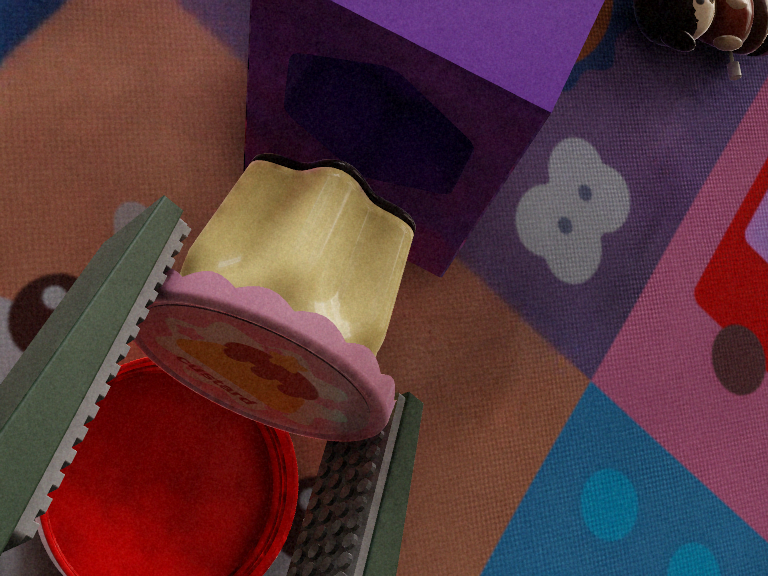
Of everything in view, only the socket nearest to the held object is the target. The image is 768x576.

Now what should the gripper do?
Tilt the held object's back end 3° left and 7° away from the camera, pivoting on its leading end. Then slide it straight in.
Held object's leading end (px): (330, 208)
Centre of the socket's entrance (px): (374, 127)
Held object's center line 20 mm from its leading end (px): (296, 282)
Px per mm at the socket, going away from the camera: 2.1
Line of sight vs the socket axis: 61°
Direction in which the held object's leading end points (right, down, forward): [0.34, -0.82, 0.46]
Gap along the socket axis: 2.33 cm
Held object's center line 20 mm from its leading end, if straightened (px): (289, 284)
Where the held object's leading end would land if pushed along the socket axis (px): (376, 127)
